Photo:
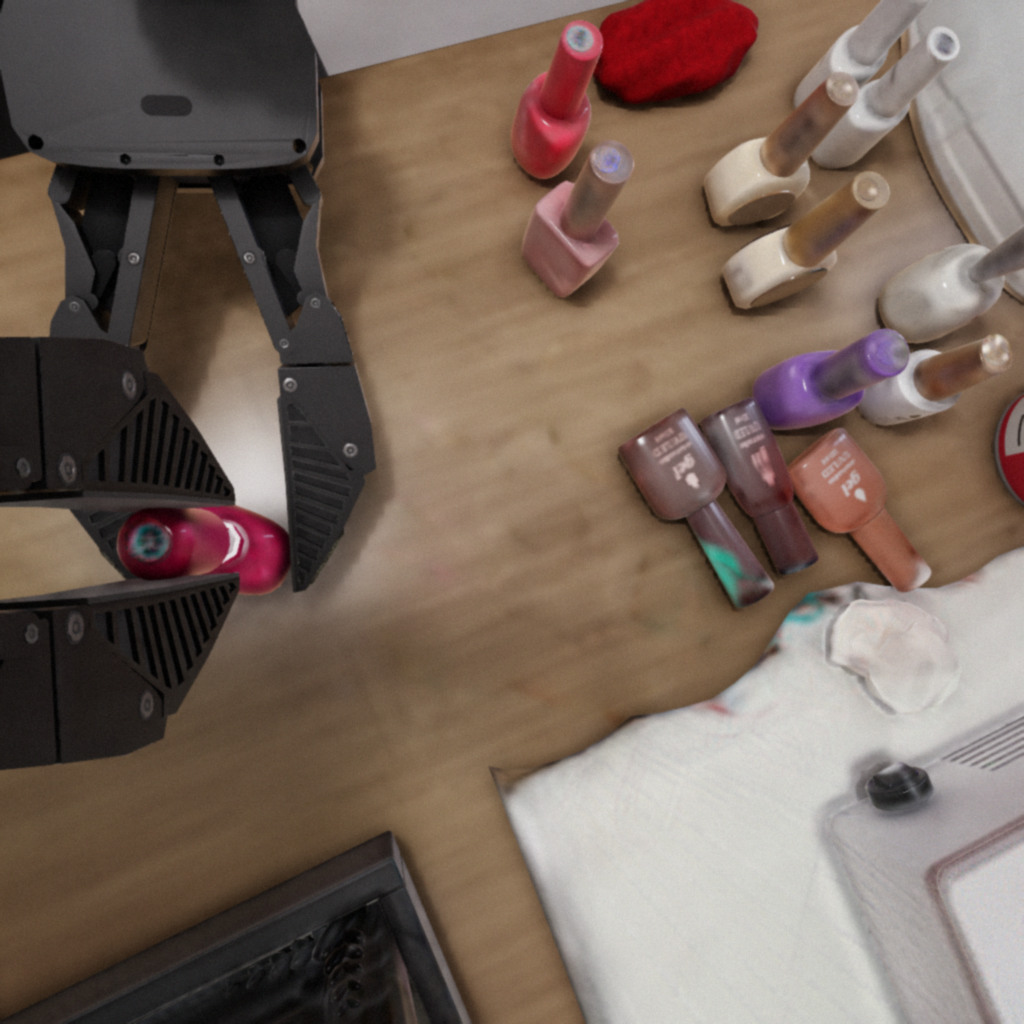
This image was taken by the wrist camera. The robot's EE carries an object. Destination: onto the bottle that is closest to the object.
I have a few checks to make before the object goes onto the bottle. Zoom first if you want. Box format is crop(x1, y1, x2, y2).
crop(120, 460, 290, 630)
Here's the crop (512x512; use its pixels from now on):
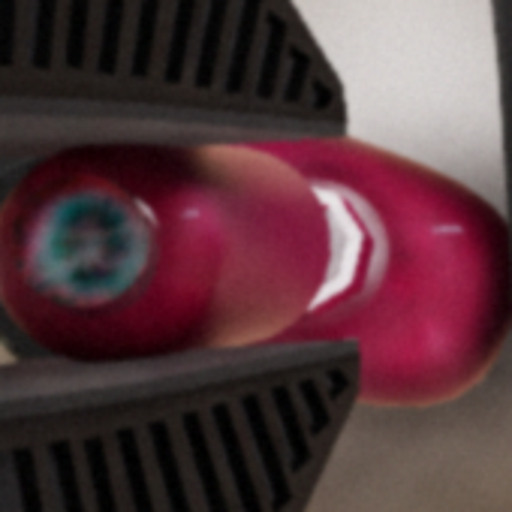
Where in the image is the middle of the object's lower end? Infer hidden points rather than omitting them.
(231, 245)
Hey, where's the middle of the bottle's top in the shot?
(294, 246)
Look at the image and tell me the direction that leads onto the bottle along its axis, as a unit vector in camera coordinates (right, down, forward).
[-0.17, 0.10, 0.98]
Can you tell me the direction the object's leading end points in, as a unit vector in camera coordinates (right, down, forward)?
[-0.09, 0.02, 1.00]
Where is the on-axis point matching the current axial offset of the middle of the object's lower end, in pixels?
(229, 220)
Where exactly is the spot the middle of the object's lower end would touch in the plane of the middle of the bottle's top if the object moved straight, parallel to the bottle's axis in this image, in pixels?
(296, 268)
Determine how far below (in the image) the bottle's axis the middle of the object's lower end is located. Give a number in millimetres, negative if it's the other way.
2.3
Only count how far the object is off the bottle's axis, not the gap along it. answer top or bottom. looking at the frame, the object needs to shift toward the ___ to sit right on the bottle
top
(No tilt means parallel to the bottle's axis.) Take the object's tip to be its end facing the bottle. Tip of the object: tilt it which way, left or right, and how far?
5° to the left
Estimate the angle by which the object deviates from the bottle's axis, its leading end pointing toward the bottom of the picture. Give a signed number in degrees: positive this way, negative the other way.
-5
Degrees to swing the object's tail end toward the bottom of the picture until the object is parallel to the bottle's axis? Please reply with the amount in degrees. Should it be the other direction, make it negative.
-5
